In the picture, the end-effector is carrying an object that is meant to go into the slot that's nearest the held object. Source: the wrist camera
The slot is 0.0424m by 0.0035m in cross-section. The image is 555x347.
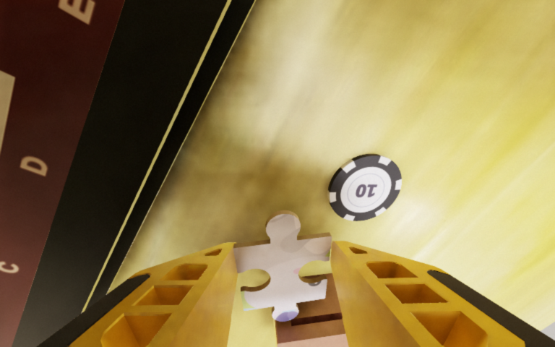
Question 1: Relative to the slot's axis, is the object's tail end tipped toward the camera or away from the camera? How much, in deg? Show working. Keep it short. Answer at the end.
Leading end at [285, 318]
50 mm back along its center line: [283, 250]
If it were straight, that would be at [283, 248]
The difference has a component of 1.9 px toward the camera
At about 1.75 px/mm, that's 1.9 / 1.75 = 1.1 mm
Its tail end leans asin(1.1 / 50) = 1° that way, so its leading end points away from the camera
Answer: Toward, 1°
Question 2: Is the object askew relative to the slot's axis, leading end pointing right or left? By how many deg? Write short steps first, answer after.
Leading end at [285, 318]
50 mm back along its center line: [283, 250]
If it were straight, that would be at [283, 248]
The difference has a component of 0.4 px right
At about 2.29 px/mm, that's 0.4 / 2.29 = 0.2 mm
Its tail end leans asin(0.2 / 50) = 0° that way
Answer: 0°
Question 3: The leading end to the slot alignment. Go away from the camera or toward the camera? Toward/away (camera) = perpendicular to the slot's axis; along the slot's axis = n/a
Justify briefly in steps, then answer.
Leading end at [285, 318], slot at [329, 317]
Gap along the axis ≈ 2.8 mm
Pushed straight in, it lands at [285, 322]
Its miss has a component of 11.7 px toward the camera
Scale that way ≈ 1.9 px/mm
Offset = 11.7 / 1.9 = 6.2 mm
Answer: Away
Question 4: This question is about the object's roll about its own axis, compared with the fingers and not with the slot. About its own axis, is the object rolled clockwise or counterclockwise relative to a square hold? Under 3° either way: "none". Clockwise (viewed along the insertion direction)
Counterclockwise
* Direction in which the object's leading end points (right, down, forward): [0.03, 0.89, 0.45]
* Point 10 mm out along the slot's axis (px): [330, 305]
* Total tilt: 1°
